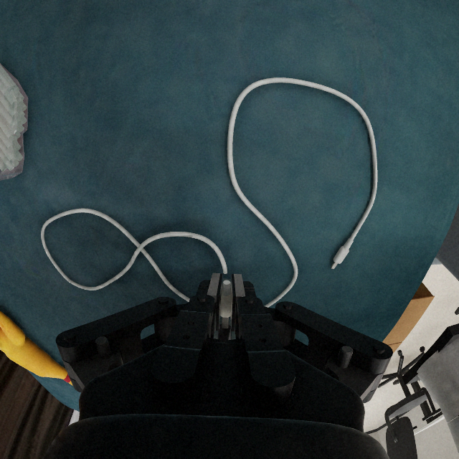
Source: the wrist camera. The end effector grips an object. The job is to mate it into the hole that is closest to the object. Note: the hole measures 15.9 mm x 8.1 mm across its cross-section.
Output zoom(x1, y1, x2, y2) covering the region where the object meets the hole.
zoom(170, 260, 280, 370)
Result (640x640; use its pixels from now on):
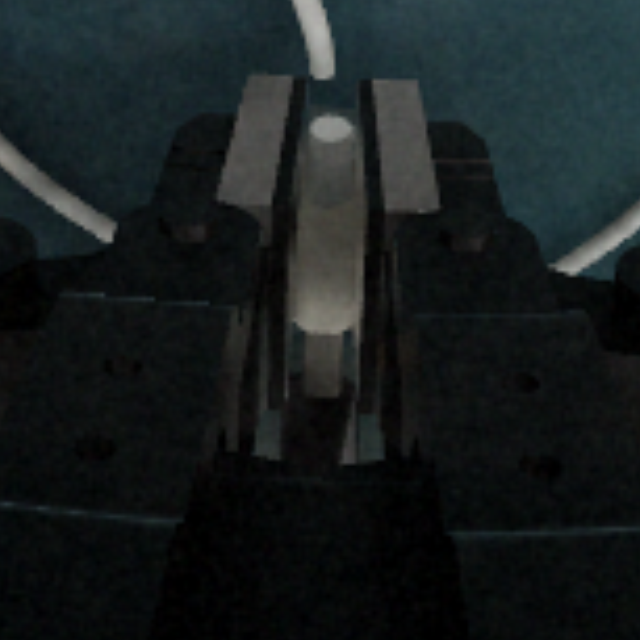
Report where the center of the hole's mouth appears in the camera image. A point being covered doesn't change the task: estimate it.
(319, 431)
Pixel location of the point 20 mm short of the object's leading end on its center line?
(326, 242)
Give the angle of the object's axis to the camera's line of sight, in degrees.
39 deg
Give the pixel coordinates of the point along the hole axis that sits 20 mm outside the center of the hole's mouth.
(336, 321)
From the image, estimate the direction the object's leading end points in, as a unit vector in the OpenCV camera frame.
[-0.03, 0.88, 0.48]
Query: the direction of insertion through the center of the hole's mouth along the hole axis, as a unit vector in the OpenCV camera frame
[-0.11, 0.88, 0.47]
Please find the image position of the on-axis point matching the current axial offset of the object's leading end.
(321, 419)
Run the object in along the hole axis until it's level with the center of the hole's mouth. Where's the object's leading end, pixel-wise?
(320, 368)
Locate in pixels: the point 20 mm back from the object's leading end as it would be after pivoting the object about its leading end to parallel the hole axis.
(340, 241)
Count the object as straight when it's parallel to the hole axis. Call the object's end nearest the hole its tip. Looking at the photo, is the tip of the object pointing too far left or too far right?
It's pointing too far right.
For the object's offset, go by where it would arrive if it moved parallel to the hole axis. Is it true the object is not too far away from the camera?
No
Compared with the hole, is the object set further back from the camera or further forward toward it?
Further back
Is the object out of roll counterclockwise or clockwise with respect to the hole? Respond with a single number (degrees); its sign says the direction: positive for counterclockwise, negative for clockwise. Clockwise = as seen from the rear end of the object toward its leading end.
-1
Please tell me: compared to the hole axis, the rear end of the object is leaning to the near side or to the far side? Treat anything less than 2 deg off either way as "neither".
neither
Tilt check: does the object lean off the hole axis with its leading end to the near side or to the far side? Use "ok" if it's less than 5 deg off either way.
ok
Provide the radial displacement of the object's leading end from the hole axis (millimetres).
9.5 mm
